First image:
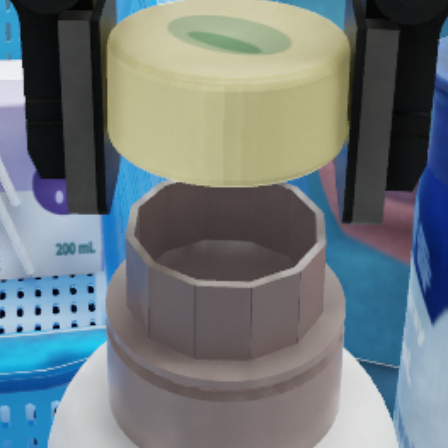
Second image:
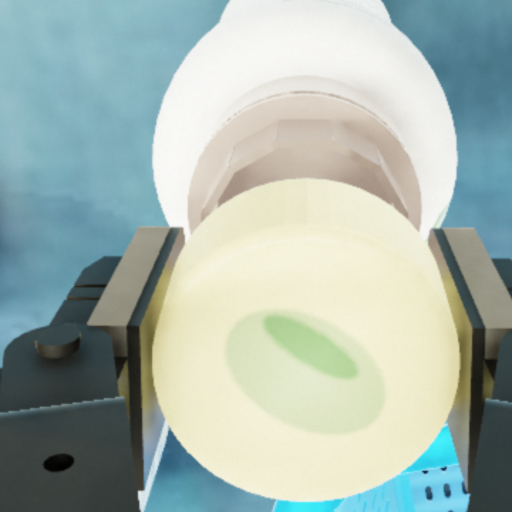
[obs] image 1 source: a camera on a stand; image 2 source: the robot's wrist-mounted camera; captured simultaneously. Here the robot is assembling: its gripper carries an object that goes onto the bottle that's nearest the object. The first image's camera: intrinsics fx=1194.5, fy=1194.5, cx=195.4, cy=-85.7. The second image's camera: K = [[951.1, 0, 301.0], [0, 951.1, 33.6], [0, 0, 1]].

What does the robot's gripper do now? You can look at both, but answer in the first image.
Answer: Tilt the object's rear end 5 degrees towards the camera, pivoting on its leading end. Move the object 4.2 mm towards the camera. Then guide it straight on.
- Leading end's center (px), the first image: [226, 134]
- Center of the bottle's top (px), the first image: [225, 224]
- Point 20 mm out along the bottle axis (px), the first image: [227, 120]
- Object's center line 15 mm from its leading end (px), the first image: [228, 51]
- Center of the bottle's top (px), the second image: [305, 239]
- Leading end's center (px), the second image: [305, 303]
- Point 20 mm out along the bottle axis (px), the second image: [304, 289]
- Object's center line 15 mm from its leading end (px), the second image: [305, 360]
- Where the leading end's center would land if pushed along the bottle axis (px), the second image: [306, 264]
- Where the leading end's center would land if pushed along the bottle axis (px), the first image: [225, 210]
